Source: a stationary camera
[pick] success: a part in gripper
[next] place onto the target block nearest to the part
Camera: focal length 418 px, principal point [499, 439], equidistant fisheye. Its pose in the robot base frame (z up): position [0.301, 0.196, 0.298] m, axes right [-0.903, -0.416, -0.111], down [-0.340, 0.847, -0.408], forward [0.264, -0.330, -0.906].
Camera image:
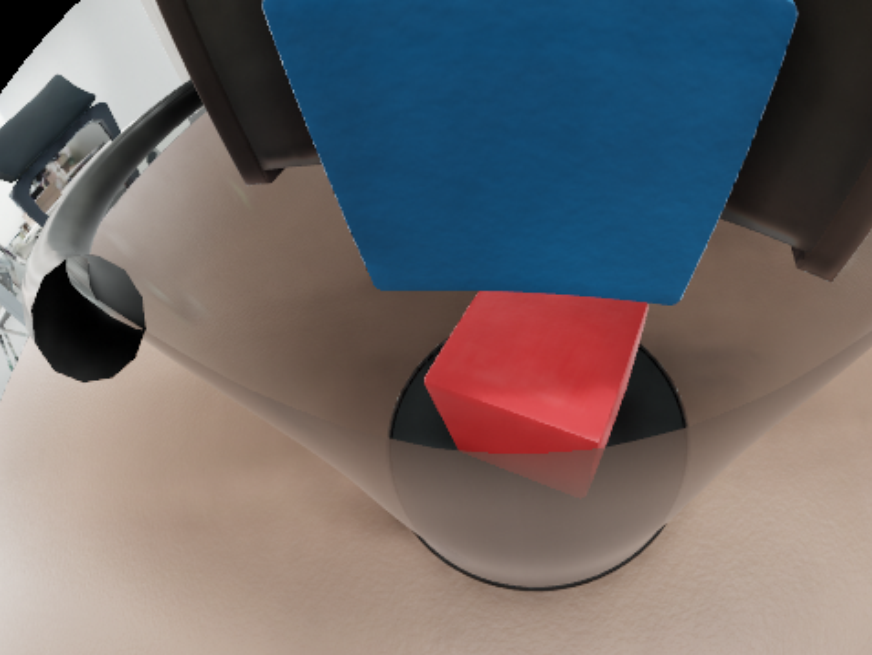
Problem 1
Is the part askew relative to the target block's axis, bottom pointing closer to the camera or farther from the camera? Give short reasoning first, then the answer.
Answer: If it were straight, the part would be seen about 57° from end-on
It's seen about 52° from end-on
Its upper end leans 57 - 52 = 5° closer to the camera, so its bottom points farther from the camera
Answer: Farther
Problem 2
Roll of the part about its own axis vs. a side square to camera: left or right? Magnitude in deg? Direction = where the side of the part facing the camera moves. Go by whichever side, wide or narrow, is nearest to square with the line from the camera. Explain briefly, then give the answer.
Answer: Across its bottom, its midline runs from [405, 202] to [658, 214]
Square to the camera, that would run from [404, 204] to [658, 212]
So it's rolled about 1° left
Answer: 1° left
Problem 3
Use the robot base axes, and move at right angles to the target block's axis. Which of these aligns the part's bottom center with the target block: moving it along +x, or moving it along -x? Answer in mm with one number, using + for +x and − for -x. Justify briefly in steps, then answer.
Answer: Move right ≈ 0.4 mm, along [-0.92, -0.40, 0.00]
Move farther from the camera ≈ 0.6 mm, along [0.40, -0.92, 0.00]
x: 0.4 × -0.92 + 0.6 × 0.4 = -0.1 mm
Answer: -0.1
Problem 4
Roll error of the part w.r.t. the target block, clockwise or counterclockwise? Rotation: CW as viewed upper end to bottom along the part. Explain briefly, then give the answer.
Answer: Across its bottom, its midline runs from [405, 202] to [658, 214]
Matched to the target block, that would run from [420, 179] to [658, 241]
So it's rolled about 20° counterclockwise
Answer: Counterclockwise
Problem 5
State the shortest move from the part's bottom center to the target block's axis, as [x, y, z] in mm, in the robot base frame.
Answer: [-0.1, -0.7, 0.0]
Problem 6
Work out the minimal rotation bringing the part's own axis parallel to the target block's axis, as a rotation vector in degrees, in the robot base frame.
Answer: [2, 5, 0]
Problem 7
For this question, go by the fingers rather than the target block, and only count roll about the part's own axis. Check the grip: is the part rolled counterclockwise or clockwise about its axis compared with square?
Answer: Counterclockwise
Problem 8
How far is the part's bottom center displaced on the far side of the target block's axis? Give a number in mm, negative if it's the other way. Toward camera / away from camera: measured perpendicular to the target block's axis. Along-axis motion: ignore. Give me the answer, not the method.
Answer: -0.6
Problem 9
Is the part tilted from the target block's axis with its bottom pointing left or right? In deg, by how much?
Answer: 4° left
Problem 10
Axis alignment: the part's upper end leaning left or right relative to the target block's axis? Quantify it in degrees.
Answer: 4° right
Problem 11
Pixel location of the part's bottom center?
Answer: [531, 201]
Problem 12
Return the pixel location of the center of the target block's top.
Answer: [542, 334]
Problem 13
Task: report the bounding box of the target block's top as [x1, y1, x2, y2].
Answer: [418, 258, 651, 445]
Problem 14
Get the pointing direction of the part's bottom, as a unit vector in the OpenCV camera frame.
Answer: [0.04, 0.34, 0.94]
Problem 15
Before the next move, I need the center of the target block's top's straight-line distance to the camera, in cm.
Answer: 8.0 cm
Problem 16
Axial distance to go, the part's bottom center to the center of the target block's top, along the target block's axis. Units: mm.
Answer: 30.6 mm
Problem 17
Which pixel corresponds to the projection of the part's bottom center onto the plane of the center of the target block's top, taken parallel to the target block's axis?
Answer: [540, 337]
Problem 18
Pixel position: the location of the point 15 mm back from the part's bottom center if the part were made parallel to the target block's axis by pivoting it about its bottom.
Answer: [523, 100]
